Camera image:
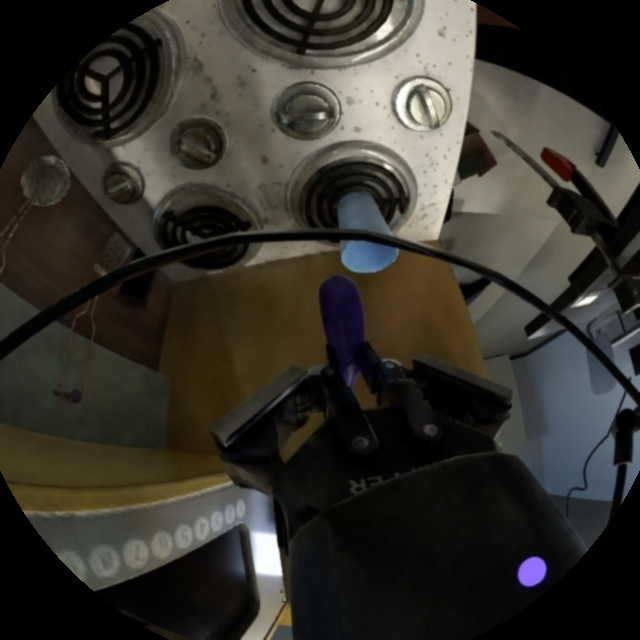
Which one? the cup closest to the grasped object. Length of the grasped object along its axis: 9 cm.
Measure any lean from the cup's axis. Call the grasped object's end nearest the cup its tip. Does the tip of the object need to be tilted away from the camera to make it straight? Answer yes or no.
yes
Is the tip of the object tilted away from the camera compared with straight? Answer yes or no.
no
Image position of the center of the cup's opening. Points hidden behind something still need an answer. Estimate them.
[370, 255]
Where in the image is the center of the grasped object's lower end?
[335, 276]
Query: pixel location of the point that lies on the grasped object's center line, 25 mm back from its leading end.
[340, 307]
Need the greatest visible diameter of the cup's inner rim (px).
56
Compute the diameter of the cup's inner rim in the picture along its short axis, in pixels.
36
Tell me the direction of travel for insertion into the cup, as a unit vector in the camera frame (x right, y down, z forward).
[-0.08, -0.89, 0.44]
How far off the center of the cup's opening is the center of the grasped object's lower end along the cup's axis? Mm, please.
19.0 mm
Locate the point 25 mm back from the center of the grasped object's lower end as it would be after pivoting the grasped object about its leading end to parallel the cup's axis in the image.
[339, 304]
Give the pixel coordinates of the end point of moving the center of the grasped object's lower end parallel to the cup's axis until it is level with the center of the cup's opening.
[332, 257]
